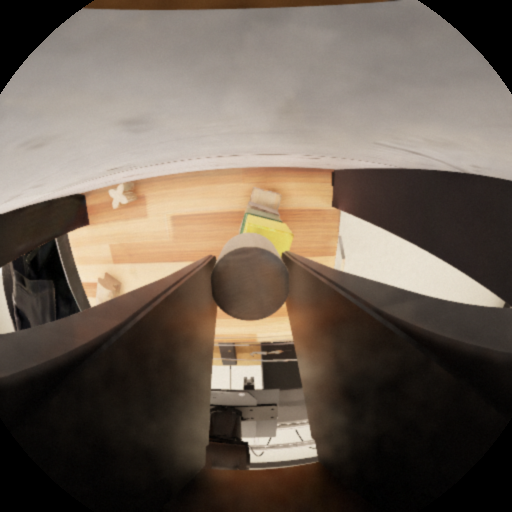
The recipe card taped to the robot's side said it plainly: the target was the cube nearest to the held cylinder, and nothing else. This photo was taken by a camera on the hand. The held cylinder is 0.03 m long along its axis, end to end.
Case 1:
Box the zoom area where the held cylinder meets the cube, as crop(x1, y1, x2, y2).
crop(170, 160, 320, 310)
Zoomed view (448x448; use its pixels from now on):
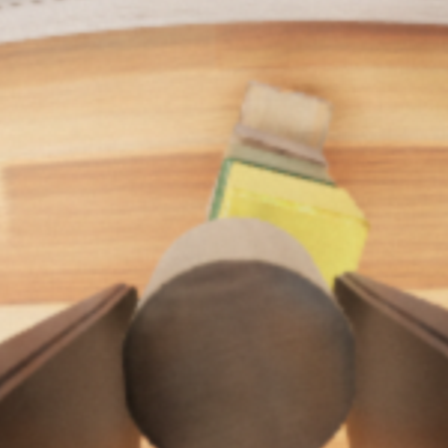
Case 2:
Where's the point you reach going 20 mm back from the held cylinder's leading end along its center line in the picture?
(238, 347)
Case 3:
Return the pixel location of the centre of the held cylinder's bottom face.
(236, 303)
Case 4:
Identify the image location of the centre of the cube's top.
(282, 274)
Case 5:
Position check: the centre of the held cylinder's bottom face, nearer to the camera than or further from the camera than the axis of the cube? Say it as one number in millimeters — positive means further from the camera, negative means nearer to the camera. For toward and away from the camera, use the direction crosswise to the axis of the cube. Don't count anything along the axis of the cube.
-4.3
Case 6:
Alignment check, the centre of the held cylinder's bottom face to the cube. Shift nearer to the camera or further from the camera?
Further
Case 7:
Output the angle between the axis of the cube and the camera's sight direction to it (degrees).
20
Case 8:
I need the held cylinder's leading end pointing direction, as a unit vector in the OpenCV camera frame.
[-0.04, -0.26, 0.96]
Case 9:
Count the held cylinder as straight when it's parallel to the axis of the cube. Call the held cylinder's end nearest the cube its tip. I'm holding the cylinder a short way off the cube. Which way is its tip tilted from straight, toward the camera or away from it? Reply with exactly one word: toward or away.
away
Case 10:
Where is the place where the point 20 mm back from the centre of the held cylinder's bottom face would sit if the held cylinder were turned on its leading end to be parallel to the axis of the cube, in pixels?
(235, 362)
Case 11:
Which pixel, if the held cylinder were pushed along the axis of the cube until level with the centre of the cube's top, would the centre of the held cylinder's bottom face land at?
(237, 256)
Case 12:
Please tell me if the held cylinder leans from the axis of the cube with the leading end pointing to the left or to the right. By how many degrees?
2° left
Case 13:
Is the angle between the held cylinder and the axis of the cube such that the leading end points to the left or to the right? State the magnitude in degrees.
2° left
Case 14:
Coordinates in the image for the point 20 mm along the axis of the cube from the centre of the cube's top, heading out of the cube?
(289, 314)
